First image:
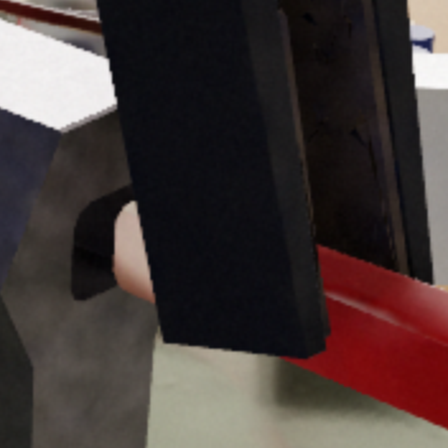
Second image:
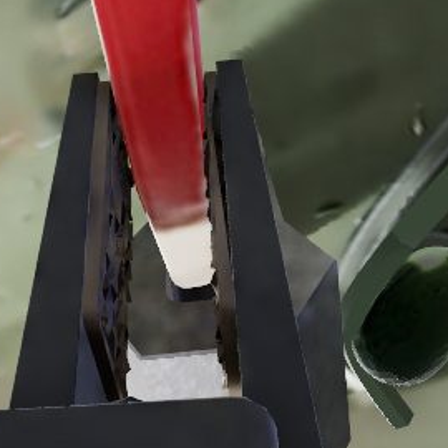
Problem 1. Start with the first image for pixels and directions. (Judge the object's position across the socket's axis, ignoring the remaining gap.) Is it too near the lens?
No
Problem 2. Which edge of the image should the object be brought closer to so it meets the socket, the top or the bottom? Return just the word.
bottom
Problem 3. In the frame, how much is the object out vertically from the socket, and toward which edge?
1.6 mm, toward the top edge
